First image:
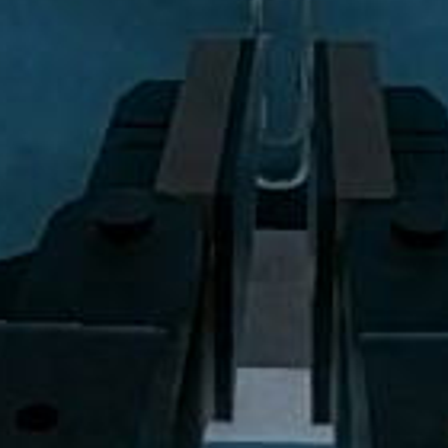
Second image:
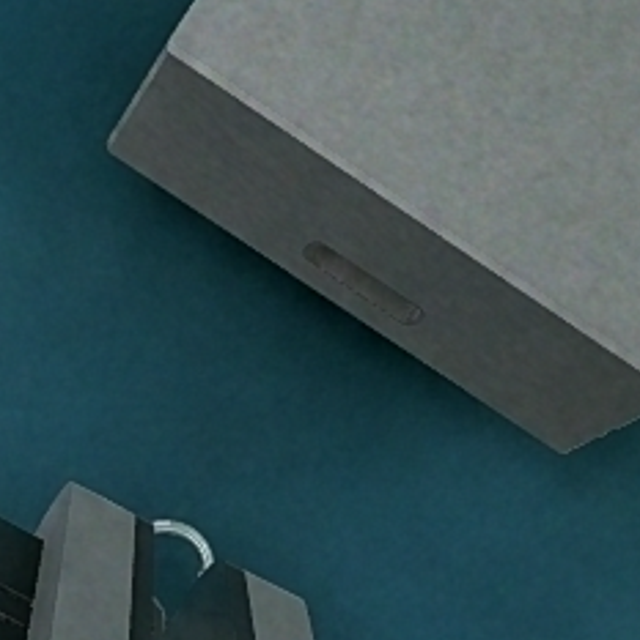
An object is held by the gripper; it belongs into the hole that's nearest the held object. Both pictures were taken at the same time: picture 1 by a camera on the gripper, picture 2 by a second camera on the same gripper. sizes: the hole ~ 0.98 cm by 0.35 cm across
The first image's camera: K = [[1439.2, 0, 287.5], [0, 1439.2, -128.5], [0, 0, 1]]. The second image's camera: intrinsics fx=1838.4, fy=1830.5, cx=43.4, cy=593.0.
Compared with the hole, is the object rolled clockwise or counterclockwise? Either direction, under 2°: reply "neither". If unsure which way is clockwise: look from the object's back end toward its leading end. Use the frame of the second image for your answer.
clockwise
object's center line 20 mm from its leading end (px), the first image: (285, 37)
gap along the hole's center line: 25 mm

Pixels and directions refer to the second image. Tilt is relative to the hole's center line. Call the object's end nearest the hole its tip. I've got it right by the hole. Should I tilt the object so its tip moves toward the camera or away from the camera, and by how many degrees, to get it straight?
Tip away from the camera, 26.9°
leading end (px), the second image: (190, 526)
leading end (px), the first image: (275, 187)
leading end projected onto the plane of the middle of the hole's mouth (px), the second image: (343, 269)
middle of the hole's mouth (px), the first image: (239, 268)
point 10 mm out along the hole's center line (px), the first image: (246, 236)
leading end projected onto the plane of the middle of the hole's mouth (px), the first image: (254, 271)
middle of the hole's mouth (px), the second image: (363, 284)
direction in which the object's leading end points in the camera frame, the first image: [-0.05, 0.90, 0.44]

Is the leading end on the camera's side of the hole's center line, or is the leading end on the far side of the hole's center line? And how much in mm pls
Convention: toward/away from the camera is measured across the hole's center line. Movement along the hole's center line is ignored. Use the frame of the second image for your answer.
camera's side, 1 mm

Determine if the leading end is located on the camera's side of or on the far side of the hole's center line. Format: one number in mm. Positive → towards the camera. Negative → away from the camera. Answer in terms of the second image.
1
